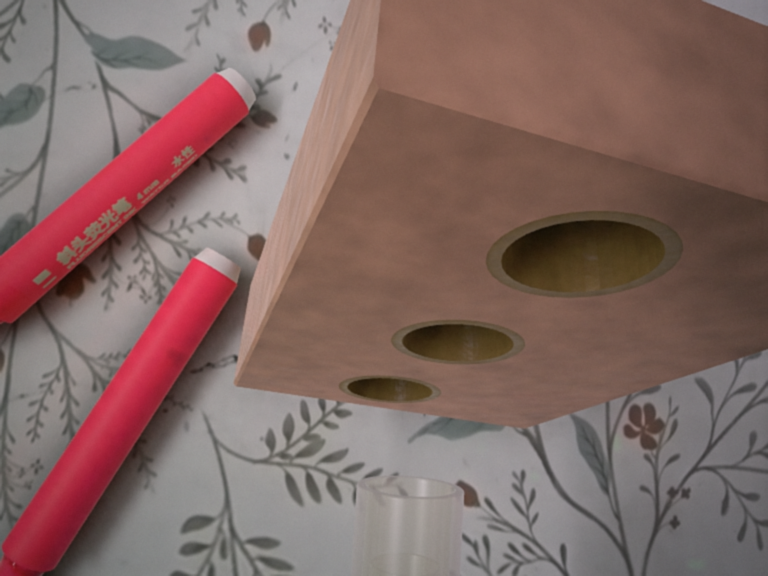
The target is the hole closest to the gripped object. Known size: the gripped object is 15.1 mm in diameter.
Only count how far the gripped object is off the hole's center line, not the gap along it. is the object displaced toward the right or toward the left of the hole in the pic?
toward the left
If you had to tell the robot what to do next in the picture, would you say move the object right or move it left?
I'd say move it right.
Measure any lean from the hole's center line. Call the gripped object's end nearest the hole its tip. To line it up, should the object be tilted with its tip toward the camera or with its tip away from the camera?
Tilt it 18° with its tip away from the camera.
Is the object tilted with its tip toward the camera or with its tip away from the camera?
It's tilted 18° with its tip toward the camera.
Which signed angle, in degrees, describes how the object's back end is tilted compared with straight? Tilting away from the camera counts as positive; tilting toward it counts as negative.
+18°
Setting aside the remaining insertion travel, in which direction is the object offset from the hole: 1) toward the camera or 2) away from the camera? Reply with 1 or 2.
1
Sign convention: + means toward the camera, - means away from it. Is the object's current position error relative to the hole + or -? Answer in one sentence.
The error is +.
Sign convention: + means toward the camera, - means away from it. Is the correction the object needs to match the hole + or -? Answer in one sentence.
The correction is -.
